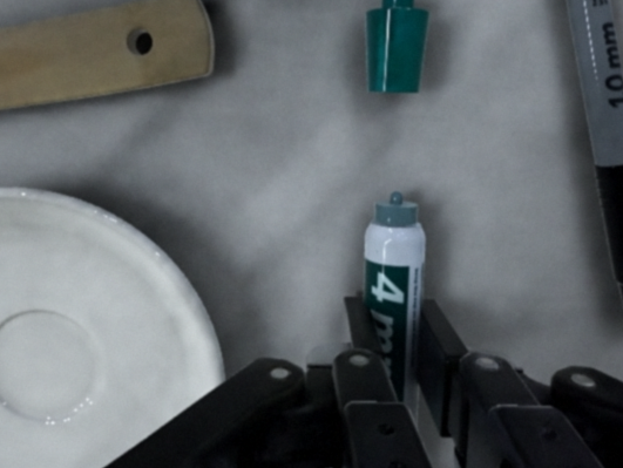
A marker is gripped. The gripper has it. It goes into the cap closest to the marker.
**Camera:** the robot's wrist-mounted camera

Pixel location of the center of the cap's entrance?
(393, 92)
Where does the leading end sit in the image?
(396, 191)
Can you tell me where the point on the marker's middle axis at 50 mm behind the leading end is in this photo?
(390, 355)
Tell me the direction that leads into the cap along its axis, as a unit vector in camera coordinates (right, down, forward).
[0.03, -0.99, -0.13]
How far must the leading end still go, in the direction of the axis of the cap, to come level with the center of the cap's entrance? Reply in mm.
28.9 mm
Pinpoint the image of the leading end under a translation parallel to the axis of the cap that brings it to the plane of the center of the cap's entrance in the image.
(401, 92)
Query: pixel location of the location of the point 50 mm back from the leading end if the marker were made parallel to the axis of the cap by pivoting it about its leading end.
(388, 351)
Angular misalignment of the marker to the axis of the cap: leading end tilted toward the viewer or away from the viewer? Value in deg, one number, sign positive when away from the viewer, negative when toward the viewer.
+3
